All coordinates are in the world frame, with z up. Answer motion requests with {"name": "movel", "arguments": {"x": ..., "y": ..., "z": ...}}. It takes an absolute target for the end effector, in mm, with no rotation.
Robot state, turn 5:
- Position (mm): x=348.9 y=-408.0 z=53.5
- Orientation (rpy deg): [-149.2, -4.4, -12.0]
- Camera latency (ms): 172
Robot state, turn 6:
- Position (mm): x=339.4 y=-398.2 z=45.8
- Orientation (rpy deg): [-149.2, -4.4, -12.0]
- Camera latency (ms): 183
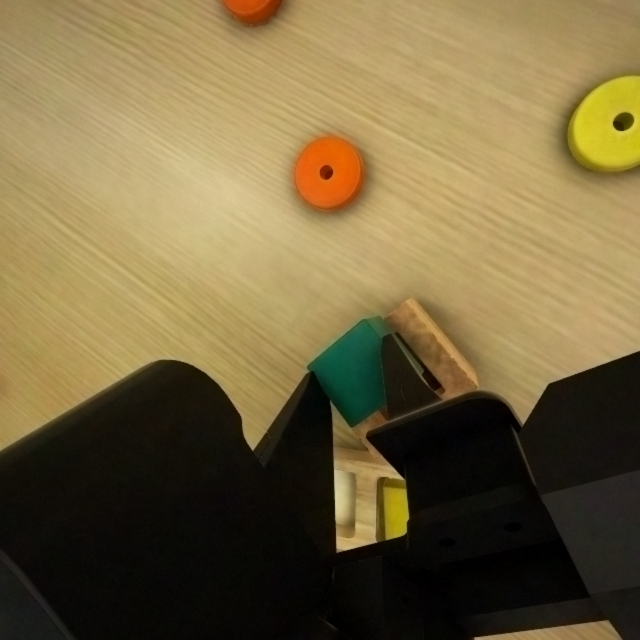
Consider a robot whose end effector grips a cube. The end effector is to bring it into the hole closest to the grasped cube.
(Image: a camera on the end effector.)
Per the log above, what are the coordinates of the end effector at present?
x=339.4 y=-398.2 z=45.8

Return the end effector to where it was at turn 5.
{"name": "movel", "arguments": {"x": 348.9, "y": -408.0, "z": 53.5}}
